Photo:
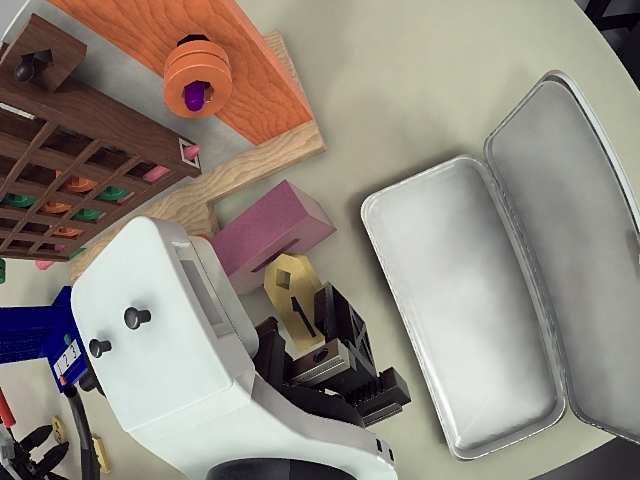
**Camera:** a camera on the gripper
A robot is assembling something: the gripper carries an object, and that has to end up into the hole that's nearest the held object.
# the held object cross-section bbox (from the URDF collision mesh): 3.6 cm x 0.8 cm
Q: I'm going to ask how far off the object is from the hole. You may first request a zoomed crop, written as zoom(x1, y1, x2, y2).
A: zoom(210, 220, 390, 400)
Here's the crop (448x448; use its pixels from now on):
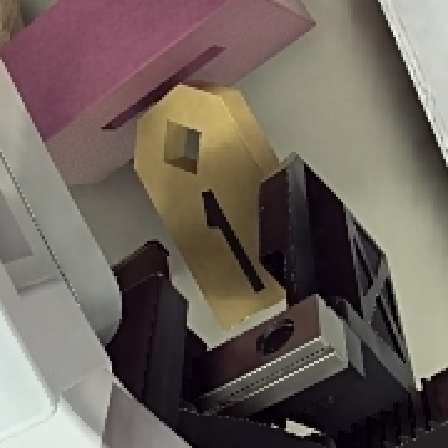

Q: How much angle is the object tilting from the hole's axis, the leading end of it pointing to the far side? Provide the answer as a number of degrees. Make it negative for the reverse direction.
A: 0.3

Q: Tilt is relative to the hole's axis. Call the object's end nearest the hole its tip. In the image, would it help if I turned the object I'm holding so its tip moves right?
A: No

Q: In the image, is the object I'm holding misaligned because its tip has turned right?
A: Yes

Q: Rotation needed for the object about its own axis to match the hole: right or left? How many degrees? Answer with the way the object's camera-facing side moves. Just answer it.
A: 20.8 degrees right

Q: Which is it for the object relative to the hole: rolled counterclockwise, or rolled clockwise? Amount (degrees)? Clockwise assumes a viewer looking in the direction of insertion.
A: 20.8 degrees counterclockwise

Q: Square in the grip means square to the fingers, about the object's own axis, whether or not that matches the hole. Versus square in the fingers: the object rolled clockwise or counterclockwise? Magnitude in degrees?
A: 20.8 degrees counterclockwise

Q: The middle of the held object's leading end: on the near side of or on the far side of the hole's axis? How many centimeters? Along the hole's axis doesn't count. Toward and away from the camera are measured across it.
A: Can't tell exactly from this view: probably between 0.60 cm to the near side and 0.50 cm to the far side. A closer look or another angle would help.

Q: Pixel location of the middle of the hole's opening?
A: (161,89)

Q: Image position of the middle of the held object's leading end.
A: (168,99)

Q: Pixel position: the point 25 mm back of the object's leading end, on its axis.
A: (215,186)

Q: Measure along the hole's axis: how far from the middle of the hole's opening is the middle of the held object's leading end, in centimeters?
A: 0.29 cm

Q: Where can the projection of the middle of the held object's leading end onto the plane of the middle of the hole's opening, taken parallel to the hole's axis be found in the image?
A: (162,89)

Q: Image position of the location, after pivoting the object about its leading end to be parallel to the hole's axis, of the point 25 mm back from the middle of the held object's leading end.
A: (219,184)
